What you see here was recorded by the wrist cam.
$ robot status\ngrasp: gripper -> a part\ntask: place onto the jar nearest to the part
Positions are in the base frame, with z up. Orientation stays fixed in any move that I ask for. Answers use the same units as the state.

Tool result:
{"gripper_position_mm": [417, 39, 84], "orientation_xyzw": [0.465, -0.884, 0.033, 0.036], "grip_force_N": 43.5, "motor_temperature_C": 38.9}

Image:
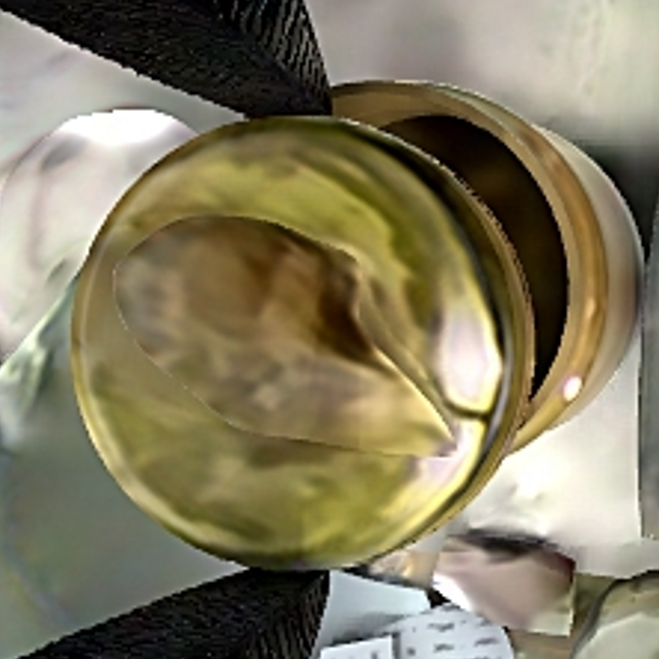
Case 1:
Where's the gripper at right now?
[417, 39, 84]
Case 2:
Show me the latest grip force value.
43.5 N
